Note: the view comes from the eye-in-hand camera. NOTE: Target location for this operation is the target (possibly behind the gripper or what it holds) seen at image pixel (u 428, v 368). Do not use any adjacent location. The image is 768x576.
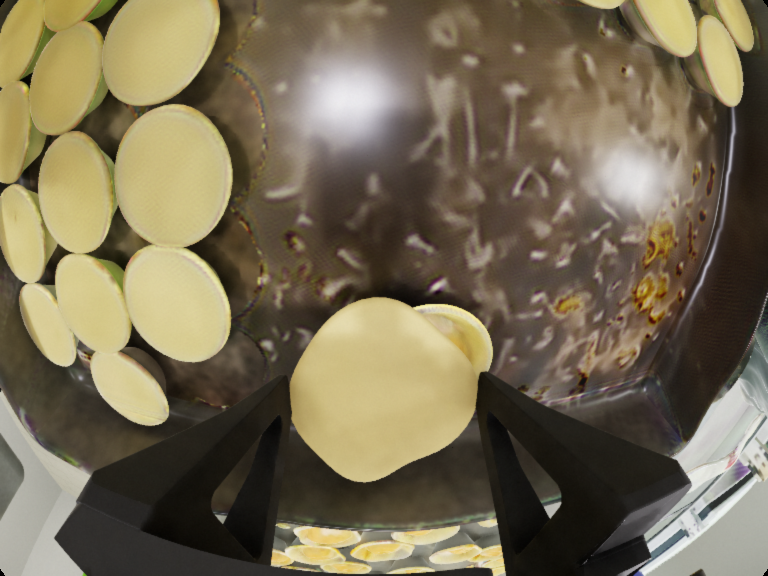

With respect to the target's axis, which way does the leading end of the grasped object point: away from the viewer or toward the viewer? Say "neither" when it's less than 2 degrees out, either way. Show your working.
Leading end at [384, 389]
10 mm back along its center line: [384, 404]
If it were straight, that would be at [386, 409]
The difference has a component of 4.1 px toward the viewer
At about 2.05 px/mm, that's 4.1 / 2.05 = 2.0 mm
Its tail end leans asin(2.0 / 10) = 12° that way, so its leading end points away from the viewer
=> Away
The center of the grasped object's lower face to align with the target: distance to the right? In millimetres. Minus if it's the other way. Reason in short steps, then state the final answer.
Leading end at [384, 389], target at [428, 368]
Gap along the axis ≈ 10.4 mm
Pushed straight on, it lands at [382, 371]
Its miss has a component of 45.5 px to the left
Scale that way ≈ 2.57 px/mm
Offset = 45.5 / 2.57 = 17.7 mm
=> 17.7
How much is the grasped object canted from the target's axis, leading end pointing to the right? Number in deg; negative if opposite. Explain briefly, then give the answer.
Leading end at [384, 389]
10 mm back along its center line: [384, 404]
If it were straight, that would be at [386, 409]
The difference has a component of 0.6 px to the left
At about 2.96 px/mm, that's 0.6 / 2.96 = 0.2 mm
Its tail end leans asin(0.2 / 10) = 1° that way, so its leading end points to the right
=> 1
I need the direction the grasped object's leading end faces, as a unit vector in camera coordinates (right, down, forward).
[-0.01, -0.24, 0.97]
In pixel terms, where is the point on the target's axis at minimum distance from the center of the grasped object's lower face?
[433, 385]
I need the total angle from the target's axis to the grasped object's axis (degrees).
11 degrees
